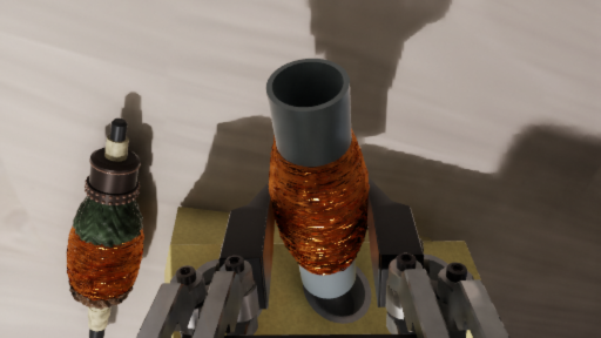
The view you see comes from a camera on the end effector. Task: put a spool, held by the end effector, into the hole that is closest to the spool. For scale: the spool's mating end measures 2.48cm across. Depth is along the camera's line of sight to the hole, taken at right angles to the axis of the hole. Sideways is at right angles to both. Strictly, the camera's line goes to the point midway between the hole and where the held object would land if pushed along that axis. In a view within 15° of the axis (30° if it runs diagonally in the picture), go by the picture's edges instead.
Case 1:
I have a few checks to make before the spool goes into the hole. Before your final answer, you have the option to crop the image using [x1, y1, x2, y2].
[200, 58, 480, 338]
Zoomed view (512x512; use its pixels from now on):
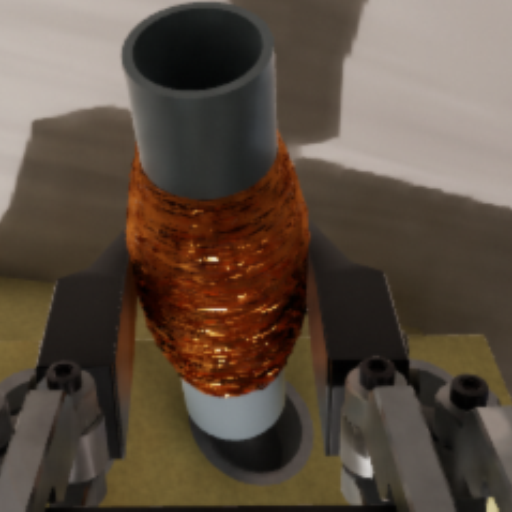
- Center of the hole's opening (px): x=251, y=421
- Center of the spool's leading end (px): x=235, y=394
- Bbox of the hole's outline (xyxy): [200, 373, 302, 472]
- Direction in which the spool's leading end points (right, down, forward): [0.09, 0.67, 0.74]
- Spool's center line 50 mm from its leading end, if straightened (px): x=313, y=282
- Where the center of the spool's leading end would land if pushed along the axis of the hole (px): x=226, y=407

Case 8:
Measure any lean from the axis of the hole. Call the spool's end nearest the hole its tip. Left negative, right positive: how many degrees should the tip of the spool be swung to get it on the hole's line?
-19°

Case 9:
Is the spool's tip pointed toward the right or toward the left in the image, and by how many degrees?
Toward the right, 19°
